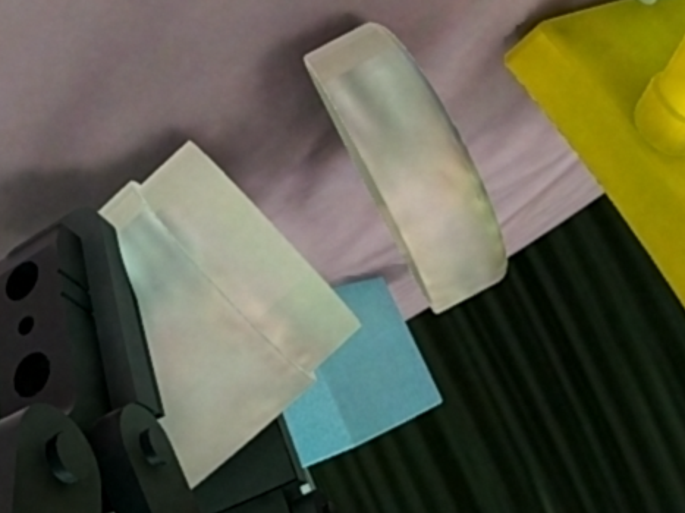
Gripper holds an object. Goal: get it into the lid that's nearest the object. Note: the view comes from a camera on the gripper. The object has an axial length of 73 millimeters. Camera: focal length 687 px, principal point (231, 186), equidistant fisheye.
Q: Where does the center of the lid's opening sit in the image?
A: (370, 185)
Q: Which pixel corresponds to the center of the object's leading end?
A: (275, 233)
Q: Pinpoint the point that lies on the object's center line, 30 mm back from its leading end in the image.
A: (156, 342)
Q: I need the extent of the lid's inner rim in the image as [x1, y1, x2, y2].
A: [307, 65, 431, 305]
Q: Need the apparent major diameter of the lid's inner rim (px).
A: 271 px
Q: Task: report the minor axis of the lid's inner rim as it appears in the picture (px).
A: 10 px
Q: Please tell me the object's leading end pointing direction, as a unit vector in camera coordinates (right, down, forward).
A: [0.73, -0.68, 0.03]
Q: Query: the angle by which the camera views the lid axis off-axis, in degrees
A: 88°
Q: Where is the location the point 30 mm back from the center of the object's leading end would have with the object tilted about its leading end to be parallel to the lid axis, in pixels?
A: (136, 302)
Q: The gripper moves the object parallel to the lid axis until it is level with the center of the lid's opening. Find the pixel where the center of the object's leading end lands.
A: (368, 185)
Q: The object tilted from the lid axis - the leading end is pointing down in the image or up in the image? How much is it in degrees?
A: up, 16°
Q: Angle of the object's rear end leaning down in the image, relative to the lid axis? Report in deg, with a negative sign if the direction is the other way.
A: 16
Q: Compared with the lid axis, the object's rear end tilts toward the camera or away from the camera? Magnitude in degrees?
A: toward, 9°
